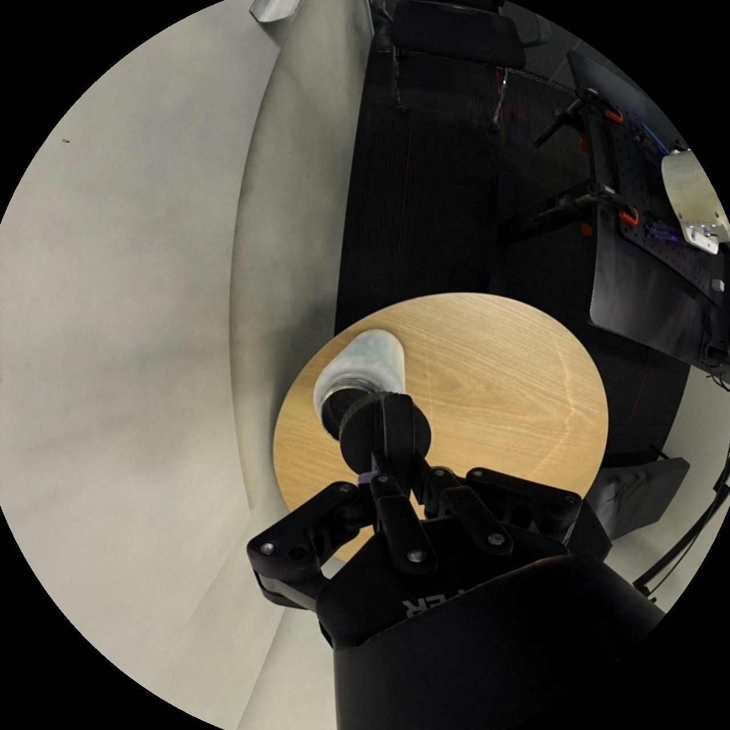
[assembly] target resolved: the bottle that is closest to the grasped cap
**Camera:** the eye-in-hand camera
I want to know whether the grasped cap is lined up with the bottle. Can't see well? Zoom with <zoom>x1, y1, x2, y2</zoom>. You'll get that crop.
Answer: <zoom>270, 340, 490, 560</zoom>
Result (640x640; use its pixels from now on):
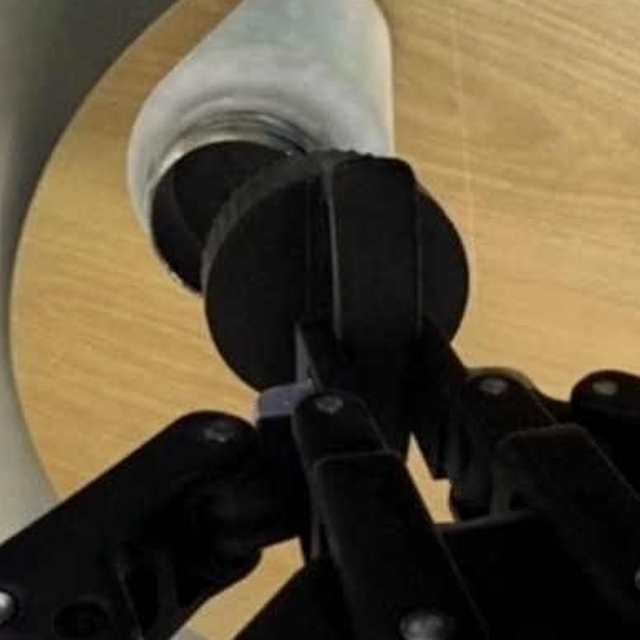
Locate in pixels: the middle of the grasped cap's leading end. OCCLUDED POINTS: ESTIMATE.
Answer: [327, 267]
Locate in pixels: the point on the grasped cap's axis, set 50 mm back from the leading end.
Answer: [364, 359]
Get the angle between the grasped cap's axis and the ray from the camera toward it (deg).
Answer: 26°
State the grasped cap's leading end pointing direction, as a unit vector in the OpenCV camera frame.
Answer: [-0.10, -0.17, 0.98]
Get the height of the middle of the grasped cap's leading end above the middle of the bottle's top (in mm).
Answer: 11 mm
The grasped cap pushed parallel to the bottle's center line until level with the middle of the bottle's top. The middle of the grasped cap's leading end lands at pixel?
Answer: [330, 248]
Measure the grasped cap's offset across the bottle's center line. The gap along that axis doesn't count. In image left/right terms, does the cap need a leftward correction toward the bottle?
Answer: Yes
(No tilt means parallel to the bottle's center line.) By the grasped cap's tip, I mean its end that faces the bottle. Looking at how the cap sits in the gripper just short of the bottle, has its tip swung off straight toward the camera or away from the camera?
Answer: Its tip has swung 8° away from the camera.
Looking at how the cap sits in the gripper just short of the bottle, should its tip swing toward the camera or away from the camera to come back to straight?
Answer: Its tip should swing 8° toward the camera.
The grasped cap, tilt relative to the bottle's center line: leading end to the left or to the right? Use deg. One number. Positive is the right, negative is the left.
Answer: -12
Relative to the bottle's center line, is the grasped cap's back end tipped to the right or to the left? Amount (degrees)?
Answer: right, 12°
